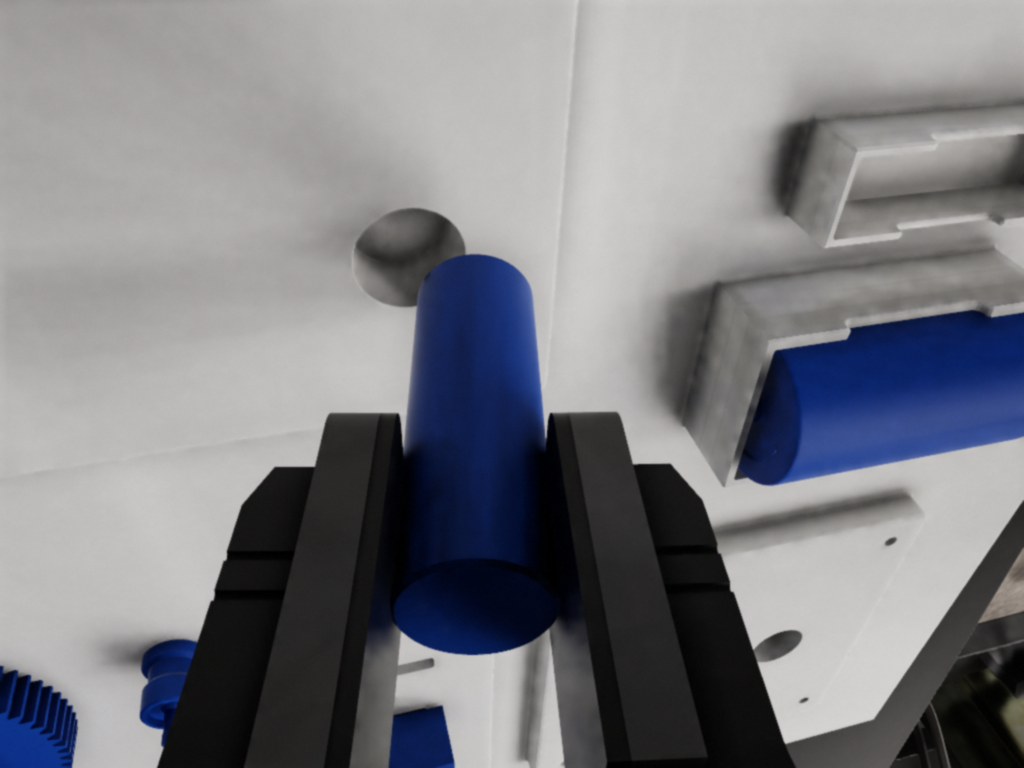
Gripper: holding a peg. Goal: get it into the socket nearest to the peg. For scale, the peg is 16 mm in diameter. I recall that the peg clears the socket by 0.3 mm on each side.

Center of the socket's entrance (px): (409, 260)
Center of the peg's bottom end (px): (475, 301)
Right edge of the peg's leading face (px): (531, 289)
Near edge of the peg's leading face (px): (459, 253)
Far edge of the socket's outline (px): (426, 303)
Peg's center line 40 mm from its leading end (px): (475, 534)
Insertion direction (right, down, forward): [-0.26, -0.63, 0.73]
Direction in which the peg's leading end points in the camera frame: [-0.03, -0.67, 0.74]
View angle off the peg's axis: 36.1 deg
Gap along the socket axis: 1.30 cm
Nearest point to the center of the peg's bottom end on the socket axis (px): (425, 309)
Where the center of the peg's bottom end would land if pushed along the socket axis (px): (455, 253)
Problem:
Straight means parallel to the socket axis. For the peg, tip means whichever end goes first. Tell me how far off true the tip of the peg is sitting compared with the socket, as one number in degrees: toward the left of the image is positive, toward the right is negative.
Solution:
-13.2°
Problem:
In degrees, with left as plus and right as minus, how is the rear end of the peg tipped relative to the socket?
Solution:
+13.2°
